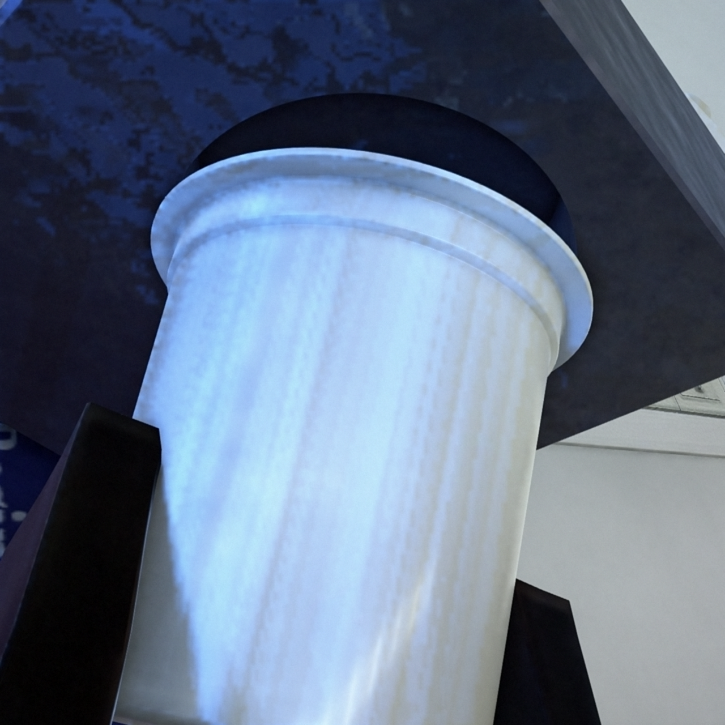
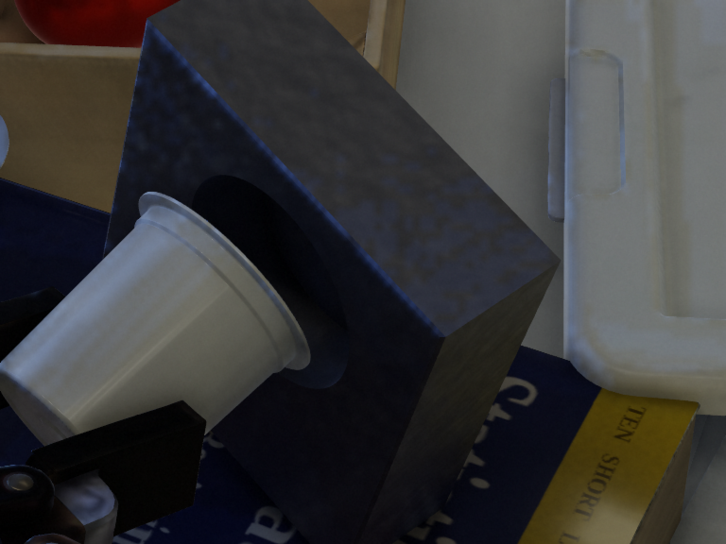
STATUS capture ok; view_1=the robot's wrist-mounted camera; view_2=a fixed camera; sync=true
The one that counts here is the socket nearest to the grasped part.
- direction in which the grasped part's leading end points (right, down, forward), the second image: [0.68, -0.67, 0.30]
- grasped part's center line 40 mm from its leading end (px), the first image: (280, 671)
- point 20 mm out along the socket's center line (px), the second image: (192, 330)
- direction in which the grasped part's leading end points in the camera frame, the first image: [0.20, -0.88, 0.43]
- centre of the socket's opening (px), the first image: (367, 275)
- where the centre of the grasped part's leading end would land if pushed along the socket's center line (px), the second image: (259, 259)
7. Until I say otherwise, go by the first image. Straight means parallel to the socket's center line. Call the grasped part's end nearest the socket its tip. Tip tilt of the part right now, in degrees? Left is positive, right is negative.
-5°
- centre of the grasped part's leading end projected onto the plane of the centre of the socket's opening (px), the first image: (373, 240)
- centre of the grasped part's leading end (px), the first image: (367, 294)
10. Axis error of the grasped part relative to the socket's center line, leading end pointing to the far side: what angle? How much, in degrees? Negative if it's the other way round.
-16
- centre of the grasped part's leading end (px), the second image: (225, 280)
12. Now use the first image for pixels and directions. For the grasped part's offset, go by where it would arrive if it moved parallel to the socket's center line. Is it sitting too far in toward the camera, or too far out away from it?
Too far in toward the camera
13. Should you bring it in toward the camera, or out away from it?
Out away from it
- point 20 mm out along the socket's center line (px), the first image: (351, 403)
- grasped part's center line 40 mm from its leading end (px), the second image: (82, 416)
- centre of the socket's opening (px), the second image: (268, 283)
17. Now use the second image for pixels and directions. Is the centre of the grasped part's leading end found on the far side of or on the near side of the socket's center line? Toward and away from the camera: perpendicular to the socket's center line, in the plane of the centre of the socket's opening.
near side
